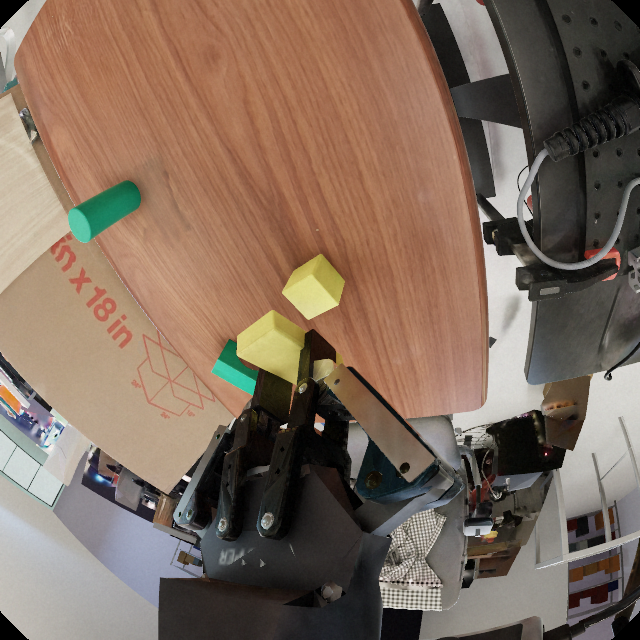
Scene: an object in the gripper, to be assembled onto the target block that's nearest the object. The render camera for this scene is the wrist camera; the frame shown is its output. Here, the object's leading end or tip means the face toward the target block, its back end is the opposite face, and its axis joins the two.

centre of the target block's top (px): (309, 299)
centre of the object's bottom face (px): (292, 345)
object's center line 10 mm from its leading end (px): (293, 360)
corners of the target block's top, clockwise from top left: (280, 292), (311, 273), (339, 305), (307, 321)
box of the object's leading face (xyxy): [236, 307, 342, 373]
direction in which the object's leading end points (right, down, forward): [-0.14, -0.74, 0.66]
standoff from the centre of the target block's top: 42 mm
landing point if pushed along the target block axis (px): (309, 302)

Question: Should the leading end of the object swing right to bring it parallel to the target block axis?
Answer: yes

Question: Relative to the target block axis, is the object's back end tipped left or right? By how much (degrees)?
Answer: 21.2° right

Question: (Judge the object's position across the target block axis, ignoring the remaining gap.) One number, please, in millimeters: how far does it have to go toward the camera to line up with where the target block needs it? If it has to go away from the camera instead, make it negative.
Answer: +2 mm

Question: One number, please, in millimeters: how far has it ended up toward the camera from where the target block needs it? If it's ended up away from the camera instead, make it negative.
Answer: -2 mm

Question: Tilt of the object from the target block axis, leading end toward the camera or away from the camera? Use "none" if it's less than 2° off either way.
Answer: none
